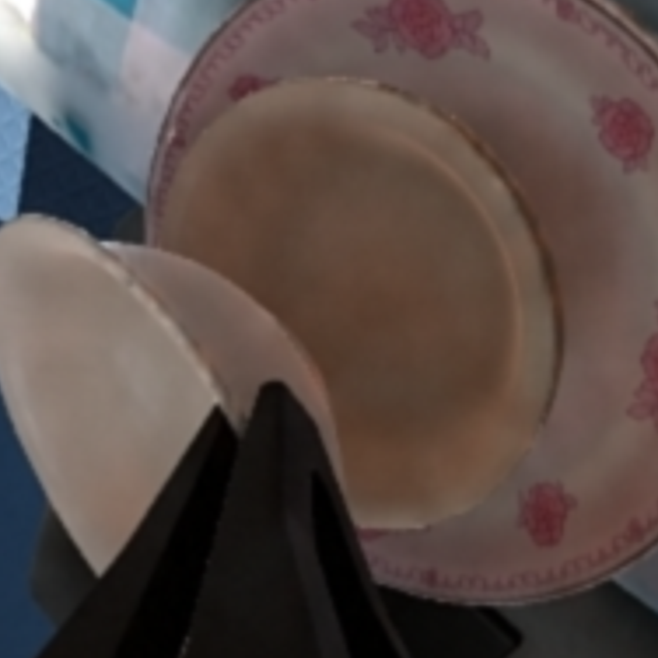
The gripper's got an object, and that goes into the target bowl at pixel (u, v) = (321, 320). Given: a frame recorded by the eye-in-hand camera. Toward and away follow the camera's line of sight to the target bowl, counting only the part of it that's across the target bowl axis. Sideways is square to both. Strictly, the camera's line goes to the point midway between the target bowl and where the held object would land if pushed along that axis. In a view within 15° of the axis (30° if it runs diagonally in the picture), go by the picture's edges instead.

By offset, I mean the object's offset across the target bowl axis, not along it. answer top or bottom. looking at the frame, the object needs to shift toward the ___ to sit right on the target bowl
top

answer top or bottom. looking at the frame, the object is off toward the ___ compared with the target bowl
bottom

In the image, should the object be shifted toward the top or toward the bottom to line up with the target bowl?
Toward the top

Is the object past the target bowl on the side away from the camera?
Yes

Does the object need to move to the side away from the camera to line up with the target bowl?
No

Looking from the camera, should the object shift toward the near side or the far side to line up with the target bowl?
Near side

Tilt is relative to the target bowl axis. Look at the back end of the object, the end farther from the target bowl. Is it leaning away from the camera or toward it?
Away

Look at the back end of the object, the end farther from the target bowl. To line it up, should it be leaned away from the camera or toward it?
Toward it

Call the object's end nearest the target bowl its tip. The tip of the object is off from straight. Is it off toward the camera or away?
toward
